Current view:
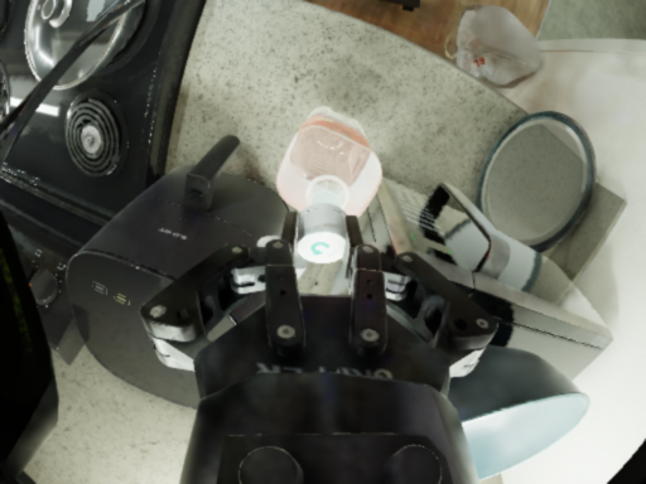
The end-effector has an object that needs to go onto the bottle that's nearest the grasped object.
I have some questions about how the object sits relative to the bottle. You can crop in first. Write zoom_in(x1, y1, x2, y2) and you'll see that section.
zoom_in(260, 130, 390, 260)
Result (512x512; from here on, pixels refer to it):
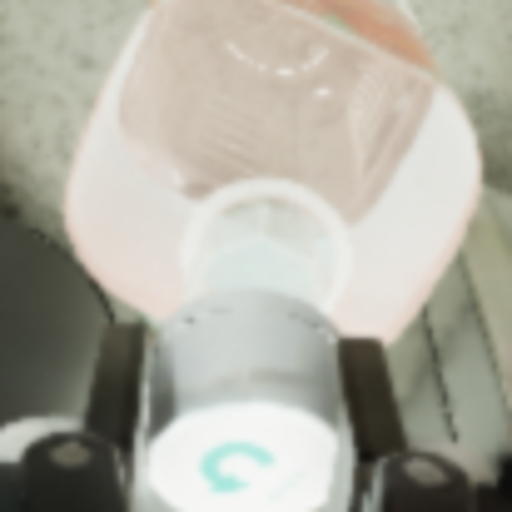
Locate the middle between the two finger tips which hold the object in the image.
(237, 385)
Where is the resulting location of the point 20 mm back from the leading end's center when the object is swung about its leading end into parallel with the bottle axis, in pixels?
(243, 420)
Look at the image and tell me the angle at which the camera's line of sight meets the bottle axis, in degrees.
24 degrees
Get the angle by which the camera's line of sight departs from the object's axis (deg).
45 degrees
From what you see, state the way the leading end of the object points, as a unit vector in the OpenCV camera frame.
[0.01, -0.76, 0.65]
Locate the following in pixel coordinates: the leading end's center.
(249, 358)
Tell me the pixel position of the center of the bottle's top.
(255, 302)
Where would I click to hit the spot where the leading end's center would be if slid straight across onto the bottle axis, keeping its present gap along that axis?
(251, 354)
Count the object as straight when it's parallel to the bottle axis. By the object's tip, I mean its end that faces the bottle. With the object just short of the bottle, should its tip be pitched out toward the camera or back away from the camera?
Back away from the camera
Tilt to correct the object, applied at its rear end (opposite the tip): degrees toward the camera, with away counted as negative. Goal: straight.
19°
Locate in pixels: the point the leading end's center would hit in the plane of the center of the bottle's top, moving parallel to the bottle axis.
(253, 306)
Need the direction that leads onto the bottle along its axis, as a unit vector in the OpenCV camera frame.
[0.04, -0.51, 0.86]
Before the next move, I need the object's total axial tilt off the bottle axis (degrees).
19 degrees
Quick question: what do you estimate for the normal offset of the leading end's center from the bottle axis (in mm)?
0.8 mm
